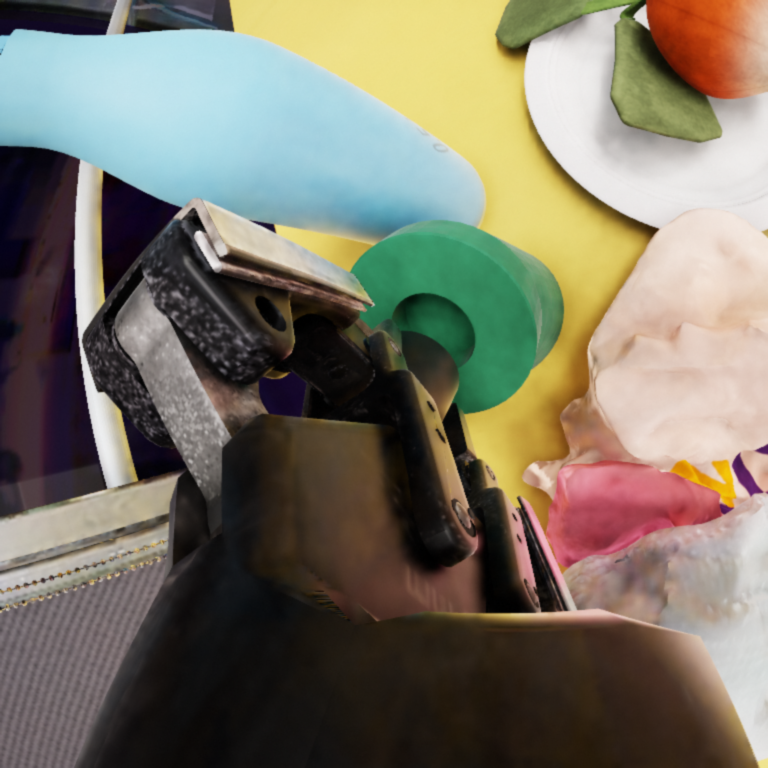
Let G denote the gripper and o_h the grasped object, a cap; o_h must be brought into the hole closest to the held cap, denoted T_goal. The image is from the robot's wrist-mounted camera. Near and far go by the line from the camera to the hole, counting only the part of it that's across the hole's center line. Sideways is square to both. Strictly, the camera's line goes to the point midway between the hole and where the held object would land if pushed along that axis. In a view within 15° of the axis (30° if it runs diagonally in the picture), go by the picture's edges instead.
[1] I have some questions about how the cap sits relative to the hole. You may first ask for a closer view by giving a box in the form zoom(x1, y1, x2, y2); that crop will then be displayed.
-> zoom(320, 240, 490, 410)
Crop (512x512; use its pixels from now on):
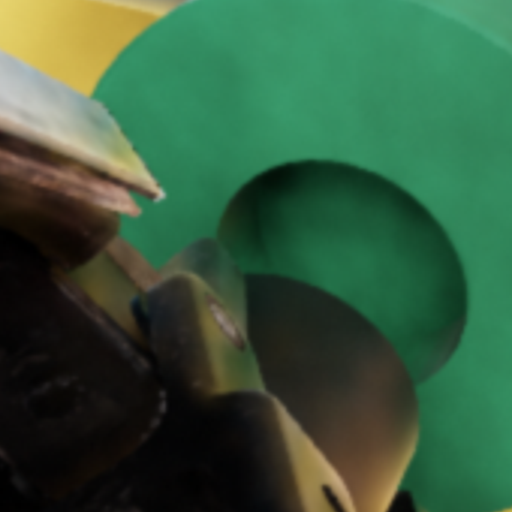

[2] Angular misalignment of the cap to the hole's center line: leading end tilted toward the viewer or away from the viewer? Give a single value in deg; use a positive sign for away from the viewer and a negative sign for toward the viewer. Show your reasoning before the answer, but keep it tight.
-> Leading end at [284, 394]
10 mm back along its center line: [255, 439]
If it were straight, that would be at [255, 438]
The difference has a component of 0.9 px away from the viewer
At about 5.6 px/mm, that's 0.9 / 5.6 = 0.2 mm
Its tail end leans asin(0.2 / 10) = 1° that way, so its leading end points toward the viewer
So: -1

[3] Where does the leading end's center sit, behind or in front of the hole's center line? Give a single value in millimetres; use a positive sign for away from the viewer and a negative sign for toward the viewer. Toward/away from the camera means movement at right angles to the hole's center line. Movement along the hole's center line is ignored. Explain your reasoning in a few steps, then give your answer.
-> Leading end at [284, 394], hole at [337, 284]
Gap along the axis ≈ 18.8 mm
Pushed straight in, it lands at [332, 321]
Its miss has a component of 33.7 px away from the viewer
Scale that way ≈ 5.55 px/mm
Offset = 33.7 / 5.55 = 6.1 mm
So: 6.1
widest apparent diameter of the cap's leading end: 281 px
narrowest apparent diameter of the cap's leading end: 204 px
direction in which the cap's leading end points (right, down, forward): [0.42, -0.60, 0.68]
